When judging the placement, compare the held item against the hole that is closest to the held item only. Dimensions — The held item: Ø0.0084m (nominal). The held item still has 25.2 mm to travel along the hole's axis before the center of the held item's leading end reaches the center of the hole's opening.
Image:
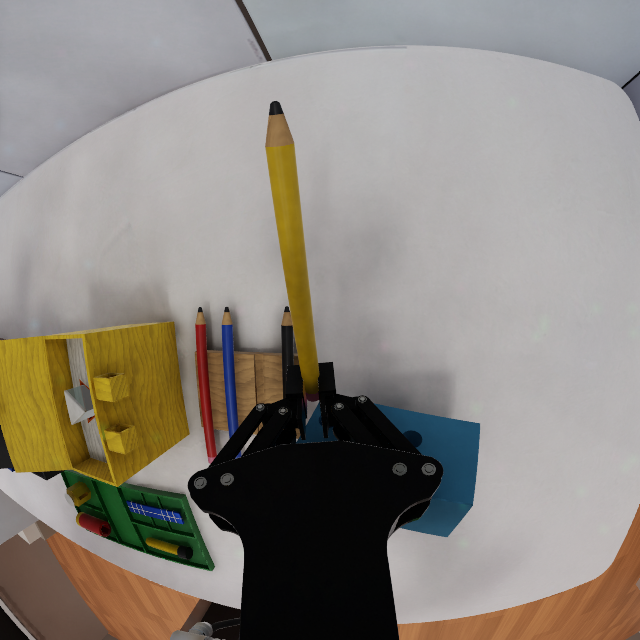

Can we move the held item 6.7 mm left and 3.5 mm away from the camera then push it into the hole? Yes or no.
No. That move goes the wrong way. Swing the held item's rear end 8.1° away from the camera, pivoting on its leading end. Shift the held item 6.7 mm right and 3.5 mm away from the camera. Then slide it straight in.
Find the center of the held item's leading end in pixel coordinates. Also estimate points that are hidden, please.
(313, 395)
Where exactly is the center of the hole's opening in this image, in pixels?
(328, 419)
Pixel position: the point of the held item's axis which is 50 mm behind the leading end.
(302, 321)
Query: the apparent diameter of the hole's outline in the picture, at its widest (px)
21 px
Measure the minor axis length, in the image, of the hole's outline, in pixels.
16 px
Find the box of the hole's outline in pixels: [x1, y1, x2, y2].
[318, 411, 339, 427]
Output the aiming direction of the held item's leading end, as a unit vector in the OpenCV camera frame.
[0.07, 0.75, 0.65]
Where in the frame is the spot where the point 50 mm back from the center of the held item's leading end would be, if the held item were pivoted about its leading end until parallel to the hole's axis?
(302, 311)
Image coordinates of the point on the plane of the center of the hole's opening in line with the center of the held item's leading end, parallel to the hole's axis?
(317, 425)
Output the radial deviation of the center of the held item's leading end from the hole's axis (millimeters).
7.5 mm
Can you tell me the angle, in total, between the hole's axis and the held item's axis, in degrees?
8.1°
